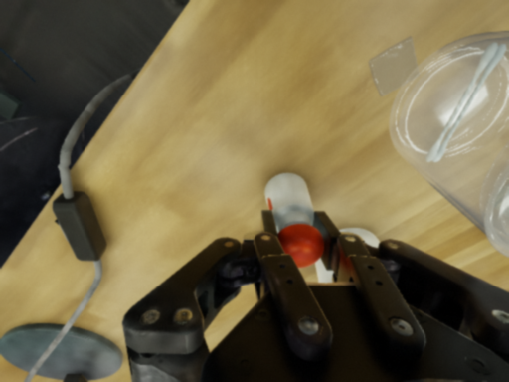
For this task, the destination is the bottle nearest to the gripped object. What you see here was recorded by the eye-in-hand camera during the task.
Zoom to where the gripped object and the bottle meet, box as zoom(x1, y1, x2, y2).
zoom(250, 190, 350, 290)
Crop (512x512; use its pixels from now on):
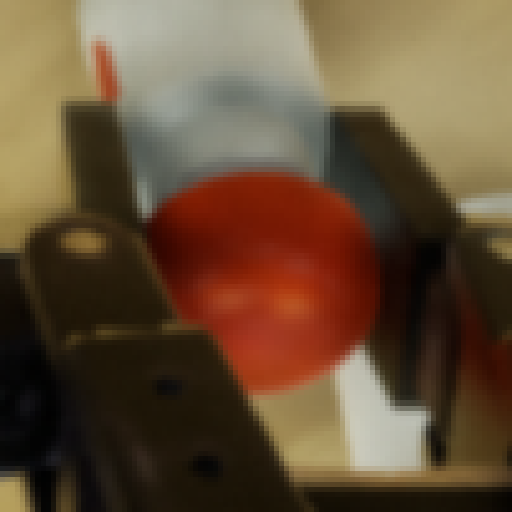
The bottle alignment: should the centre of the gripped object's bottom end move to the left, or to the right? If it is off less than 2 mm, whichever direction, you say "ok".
ok
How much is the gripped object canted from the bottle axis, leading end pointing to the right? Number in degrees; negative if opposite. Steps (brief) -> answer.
Leading end at [245, 264]
10 mm back along its center line: [260, 329]
If it were straight, that would be at [261, 329]
The difference has a component of 0.9 px to the left
At about 8.98 px/mm, that's 0.9 / 8.98 = 0.1 mm
Its back end leans asin(0.1 / 10) = 1° that way, so its leading end points to the right
So: 1
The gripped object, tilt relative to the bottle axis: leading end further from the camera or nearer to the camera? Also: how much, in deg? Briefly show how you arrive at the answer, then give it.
If it were straight, the gripped object would be seen about 46° from end-on
It's seen about 46° from end-on
Its back end leans 46 - 46 = 0°
So: 0°
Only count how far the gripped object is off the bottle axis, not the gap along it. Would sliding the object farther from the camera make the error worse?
No
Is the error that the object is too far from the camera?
No
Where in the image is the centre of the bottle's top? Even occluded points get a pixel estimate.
[238, 222]
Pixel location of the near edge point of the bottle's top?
[222, 157]
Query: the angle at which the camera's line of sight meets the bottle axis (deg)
45
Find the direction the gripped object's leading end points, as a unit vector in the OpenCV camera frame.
[-0.02, -0.55, 0.84]
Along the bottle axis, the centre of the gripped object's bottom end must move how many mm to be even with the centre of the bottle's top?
10.4 mm
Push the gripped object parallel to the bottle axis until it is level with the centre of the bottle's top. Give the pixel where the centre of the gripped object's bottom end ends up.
[231, 204]
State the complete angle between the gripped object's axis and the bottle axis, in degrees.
1
